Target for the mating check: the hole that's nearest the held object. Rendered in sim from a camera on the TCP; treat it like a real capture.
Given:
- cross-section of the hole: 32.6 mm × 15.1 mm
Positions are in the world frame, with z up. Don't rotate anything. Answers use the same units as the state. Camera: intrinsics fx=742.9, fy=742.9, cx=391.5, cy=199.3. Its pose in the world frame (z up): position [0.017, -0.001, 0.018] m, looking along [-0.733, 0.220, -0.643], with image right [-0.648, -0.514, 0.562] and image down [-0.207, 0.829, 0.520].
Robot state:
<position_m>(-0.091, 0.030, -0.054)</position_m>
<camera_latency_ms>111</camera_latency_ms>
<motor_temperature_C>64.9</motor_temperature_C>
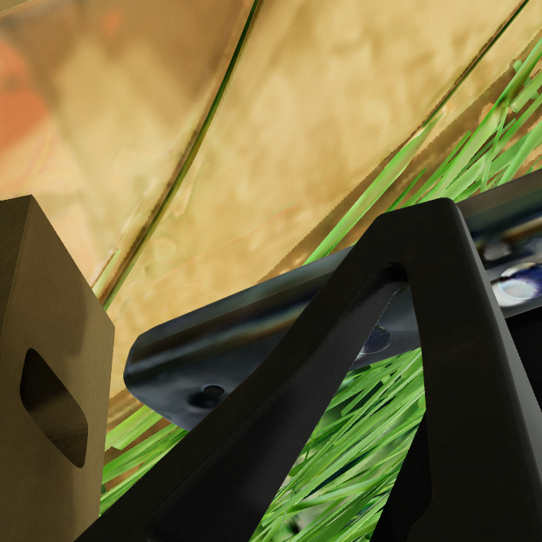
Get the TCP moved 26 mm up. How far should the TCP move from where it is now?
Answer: (0.000, 0.000, 0.026)

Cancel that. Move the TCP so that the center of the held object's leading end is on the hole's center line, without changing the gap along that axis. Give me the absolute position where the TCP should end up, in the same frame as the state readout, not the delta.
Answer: (-0.095, 0.032, -0.057)
